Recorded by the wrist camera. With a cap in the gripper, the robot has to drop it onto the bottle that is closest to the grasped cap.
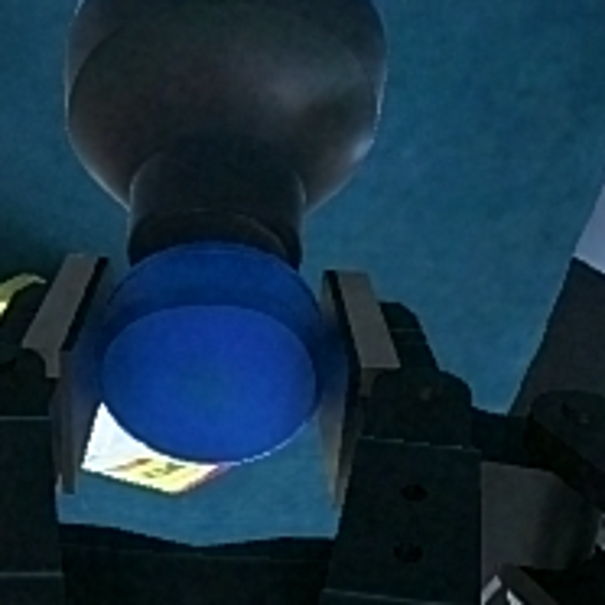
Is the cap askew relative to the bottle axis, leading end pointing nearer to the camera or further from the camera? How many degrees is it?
further, 22°
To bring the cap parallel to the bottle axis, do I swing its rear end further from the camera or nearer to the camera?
further
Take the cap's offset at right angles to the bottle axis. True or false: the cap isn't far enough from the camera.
False
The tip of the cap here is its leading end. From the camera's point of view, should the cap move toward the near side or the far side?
Toward the near side.
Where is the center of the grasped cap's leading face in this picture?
(212, 331)
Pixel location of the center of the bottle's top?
(214, 266)
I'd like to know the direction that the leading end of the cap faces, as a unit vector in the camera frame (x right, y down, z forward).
[0.00, -0.29, 0.96]
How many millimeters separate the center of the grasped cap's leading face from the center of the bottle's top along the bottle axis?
7.9 mm
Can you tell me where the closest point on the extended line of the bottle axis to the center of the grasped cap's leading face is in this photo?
(212, 305)
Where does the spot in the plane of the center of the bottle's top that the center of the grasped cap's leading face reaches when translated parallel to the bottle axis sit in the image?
(214, 293)
